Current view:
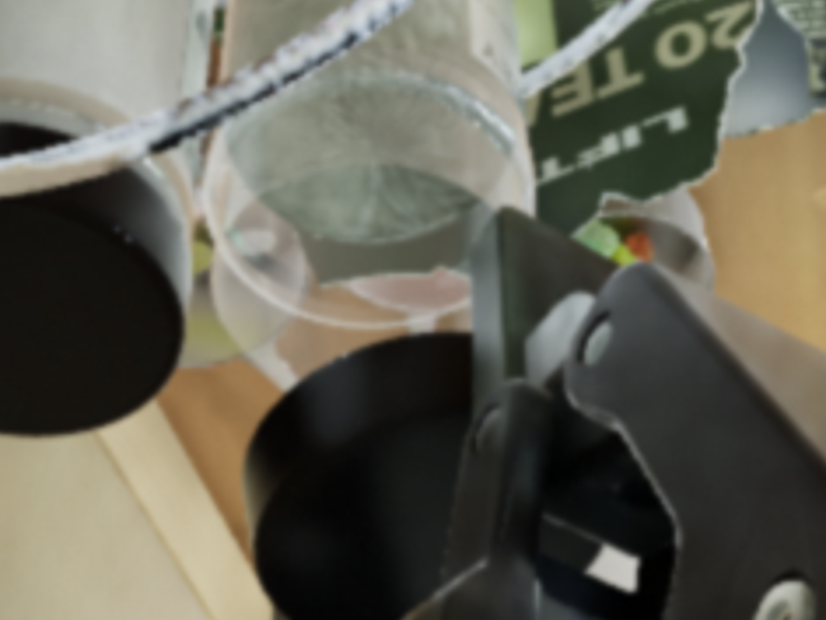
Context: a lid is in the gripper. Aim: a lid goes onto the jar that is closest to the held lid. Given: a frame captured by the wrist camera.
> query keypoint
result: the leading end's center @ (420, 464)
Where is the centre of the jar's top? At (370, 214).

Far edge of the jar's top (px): (373, 333)
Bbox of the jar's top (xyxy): [205, 76, 533, 331]
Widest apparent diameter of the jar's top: 329 px
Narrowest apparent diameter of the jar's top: 254 px
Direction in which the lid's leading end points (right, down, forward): [-0.18, -0.74, 0.65]
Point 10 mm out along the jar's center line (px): (369, 266)
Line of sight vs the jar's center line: 40°

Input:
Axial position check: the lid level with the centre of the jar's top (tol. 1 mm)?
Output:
No
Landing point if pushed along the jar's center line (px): (415, 281)

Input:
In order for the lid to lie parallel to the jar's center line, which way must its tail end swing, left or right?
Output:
Left

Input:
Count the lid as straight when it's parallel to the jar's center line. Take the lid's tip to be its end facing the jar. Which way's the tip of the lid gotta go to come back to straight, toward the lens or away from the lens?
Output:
Toward

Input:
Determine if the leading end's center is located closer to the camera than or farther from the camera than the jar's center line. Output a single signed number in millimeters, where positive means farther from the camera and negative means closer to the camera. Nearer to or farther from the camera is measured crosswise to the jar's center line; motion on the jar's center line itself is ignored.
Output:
11.9

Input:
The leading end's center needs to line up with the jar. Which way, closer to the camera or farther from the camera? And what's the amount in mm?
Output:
11.9 mm closer
